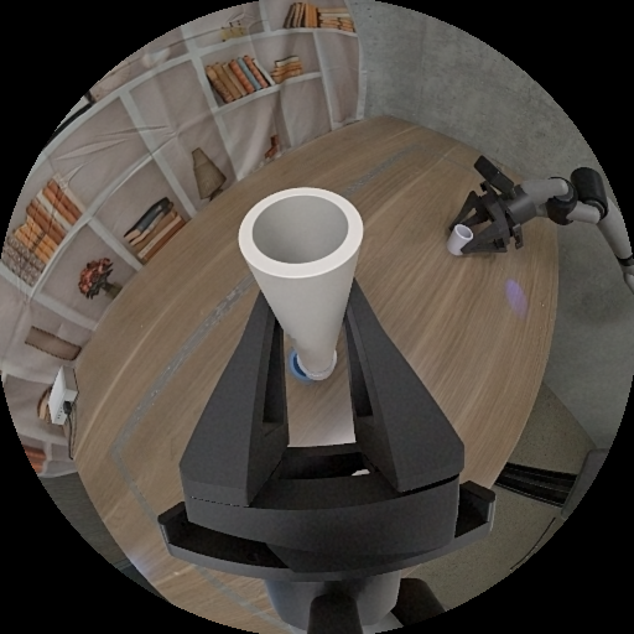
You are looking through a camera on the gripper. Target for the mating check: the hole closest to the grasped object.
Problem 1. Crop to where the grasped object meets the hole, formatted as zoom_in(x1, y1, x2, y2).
zoom_in(230, 280, 360, 410)
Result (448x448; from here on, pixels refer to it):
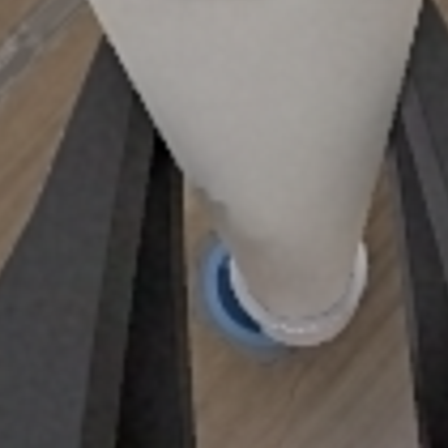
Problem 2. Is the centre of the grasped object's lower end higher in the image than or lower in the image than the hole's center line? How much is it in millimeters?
5.5 mm lower
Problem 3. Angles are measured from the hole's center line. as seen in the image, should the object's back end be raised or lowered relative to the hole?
it should be raised.
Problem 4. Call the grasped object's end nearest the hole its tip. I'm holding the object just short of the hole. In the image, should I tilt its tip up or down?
Down
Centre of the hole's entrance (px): (270, 280)
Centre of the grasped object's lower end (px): (301, 289)
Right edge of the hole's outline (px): (324, 279)
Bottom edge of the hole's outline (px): (269, 334)
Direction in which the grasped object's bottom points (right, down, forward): [0.02, 0.35, 0.94]
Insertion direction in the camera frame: [0.10, 0.38, 0.92]
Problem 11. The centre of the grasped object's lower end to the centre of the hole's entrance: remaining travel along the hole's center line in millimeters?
Can't tell exactly from nearly end-on: about 1 to 26 mm. A look from the side would help.
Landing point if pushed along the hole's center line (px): (305, 297)
